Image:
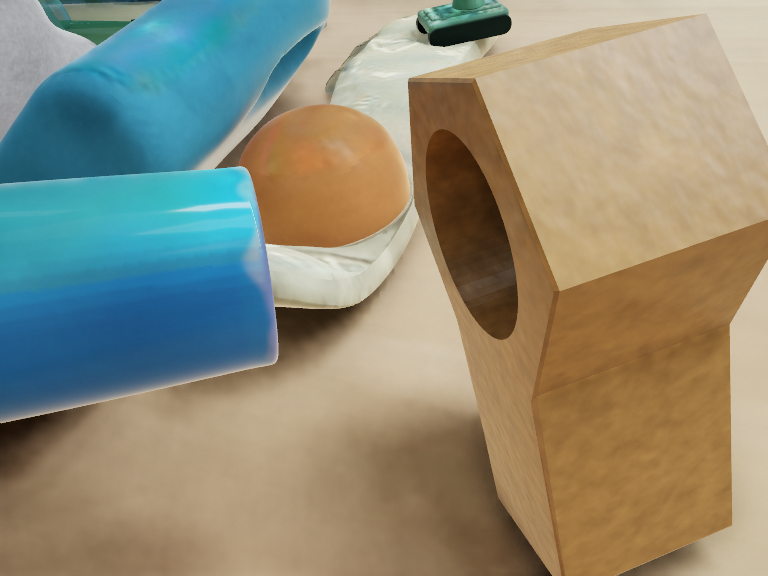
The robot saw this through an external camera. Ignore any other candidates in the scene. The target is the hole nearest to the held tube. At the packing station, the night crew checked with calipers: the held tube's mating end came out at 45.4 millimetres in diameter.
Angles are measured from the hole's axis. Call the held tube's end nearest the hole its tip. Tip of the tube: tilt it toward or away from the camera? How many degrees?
Toward, 4.6°
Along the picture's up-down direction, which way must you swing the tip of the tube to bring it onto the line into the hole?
Upward
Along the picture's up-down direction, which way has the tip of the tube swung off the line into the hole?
Downward
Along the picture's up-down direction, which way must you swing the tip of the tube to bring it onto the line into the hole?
Upward
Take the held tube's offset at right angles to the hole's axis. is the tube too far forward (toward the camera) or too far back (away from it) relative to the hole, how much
too far back, 3 mm
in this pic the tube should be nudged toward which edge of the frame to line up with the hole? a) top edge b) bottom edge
b
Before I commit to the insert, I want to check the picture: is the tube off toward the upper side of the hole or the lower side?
It's off toward the upper side in the picture.
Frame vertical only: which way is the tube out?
Toward the top
